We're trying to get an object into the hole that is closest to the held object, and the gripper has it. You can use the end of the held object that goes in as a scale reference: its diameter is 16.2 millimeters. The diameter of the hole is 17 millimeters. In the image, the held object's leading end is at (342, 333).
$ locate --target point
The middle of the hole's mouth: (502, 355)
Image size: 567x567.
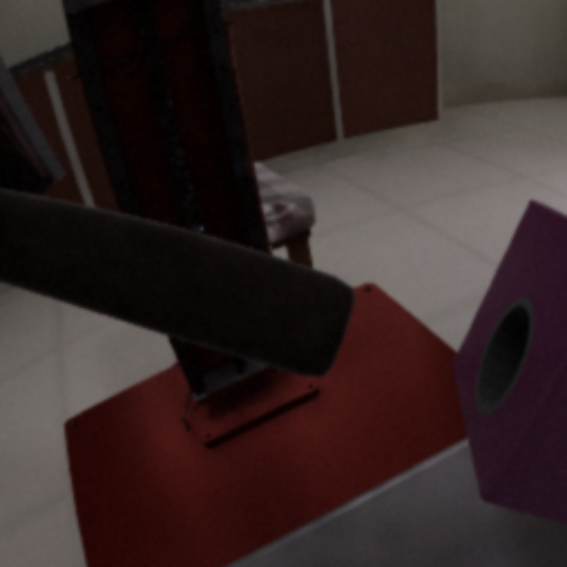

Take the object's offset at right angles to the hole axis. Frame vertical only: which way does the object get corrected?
Toward the top
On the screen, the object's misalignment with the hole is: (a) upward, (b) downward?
(b) downward
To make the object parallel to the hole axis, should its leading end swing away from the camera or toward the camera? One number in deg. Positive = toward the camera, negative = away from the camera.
1
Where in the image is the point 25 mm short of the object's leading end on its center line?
(188, 285)
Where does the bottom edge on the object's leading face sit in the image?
(327, 379)
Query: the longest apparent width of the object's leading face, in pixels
96 px
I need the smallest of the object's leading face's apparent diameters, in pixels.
5 px
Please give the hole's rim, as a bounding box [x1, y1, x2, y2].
[478, 306, 529, 405]
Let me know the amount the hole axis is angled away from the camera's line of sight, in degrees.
70°
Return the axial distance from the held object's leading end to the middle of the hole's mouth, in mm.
25.0 mm
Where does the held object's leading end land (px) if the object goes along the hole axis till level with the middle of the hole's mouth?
(490, 385)
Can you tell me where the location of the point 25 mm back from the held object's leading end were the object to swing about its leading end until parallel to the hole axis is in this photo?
(189, 285)
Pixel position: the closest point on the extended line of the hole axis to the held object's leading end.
(353, 301)
